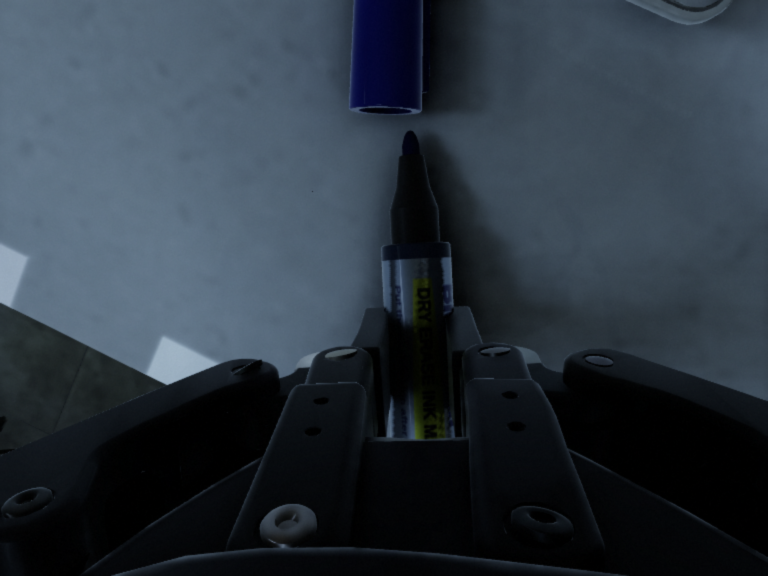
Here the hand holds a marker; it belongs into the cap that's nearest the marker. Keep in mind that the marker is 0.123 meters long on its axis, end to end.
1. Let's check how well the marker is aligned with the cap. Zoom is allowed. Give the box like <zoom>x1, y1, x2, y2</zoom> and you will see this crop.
<zoom>320, 60, 480, 220</zoom>
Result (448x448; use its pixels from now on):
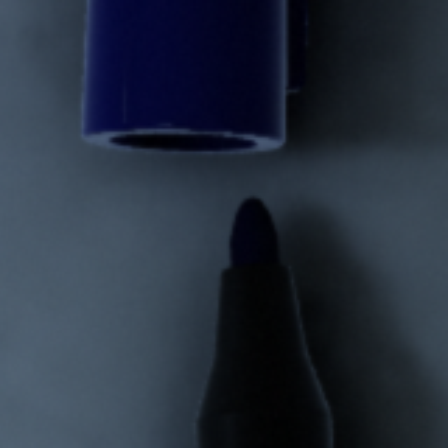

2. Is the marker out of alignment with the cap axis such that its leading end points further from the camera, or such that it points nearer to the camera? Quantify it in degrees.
Further, 10°

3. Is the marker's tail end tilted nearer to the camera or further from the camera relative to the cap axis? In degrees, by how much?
Nearer, 10°

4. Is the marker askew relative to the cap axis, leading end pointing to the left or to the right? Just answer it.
Left

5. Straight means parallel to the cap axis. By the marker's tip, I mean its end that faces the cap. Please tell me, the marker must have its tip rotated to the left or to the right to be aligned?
To the right.
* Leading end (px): (251, 197)
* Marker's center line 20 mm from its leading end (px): (262, 408)
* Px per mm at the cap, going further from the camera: 1.3
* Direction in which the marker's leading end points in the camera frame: [-0.05, -1.00, -0.02]
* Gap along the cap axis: 4.2 mm
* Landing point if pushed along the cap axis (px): (253, 150)
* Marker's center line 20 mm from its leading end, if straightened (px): (244, 409)
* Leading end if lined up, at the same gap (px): (181, 190)
